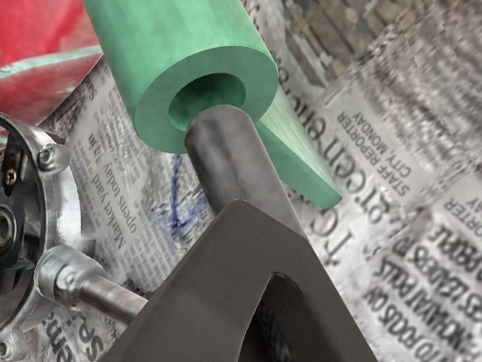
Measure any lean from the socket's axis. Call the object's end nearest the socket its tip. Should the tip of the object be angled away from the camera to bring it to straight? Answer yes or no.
yes
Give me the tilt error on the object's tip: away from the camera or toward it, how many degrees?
Toward the camera, 3.9°
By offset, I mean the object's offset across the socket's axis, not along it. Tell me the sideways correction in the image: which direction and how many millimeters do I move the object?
Right, 0.6 mm
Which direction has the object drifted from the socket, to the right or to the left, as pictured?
It has drifted to the left.
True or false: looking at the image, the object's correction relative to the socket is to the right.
True
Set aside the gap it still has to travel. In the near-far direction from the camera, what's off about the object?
It's too near the camera.
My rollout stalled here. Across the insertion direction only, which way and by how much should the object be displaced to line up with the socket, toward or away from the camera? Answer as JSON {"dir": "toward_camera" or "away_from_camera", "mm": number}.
{"dir": "away_from_camera", "mm": 2.2}
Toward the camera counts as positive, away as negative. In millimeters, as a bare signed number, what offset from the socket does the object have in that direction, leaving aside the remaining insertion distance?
2.2
